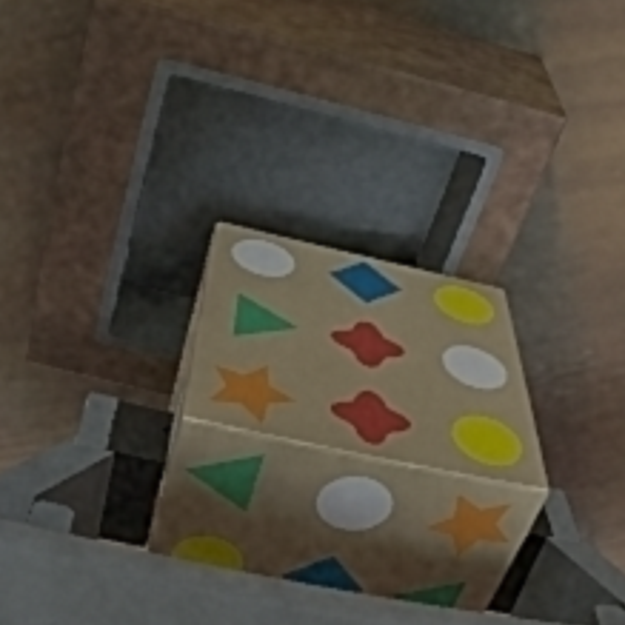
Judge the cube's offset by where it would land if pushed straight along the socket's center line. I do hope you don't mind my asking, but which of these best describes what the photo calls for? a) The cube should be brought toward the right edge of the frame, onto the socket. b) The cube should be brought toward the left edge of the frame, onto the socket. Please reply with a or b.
b
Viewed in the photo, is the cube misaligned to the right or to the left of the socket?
Right
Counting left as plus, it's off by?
-7 mm
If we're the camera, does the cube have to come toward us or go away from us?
toward us
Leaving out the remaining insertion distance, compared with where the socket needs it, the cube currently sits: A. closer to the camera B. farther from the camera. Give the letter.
B
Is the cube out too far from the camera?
Yes
